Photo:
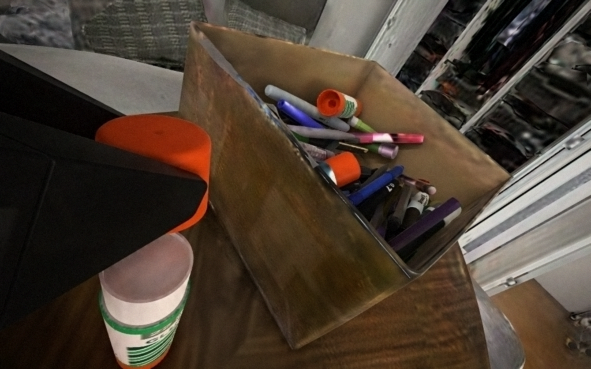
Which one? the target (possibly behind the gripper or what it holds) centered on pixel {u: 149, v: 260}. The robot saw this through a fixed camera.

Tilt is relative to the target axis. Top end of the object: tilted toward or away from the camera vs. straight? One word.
away

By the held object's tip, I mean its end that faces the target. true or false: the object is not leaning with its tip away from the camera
true

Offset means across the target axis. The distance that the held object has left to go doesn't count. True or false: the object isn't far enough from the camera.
False

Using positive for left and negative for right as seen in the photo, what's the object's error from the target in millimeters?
-1.8 mm

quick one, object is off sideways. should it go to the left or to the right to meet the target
to the left

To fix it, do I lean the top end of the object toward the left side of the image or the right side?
Right side
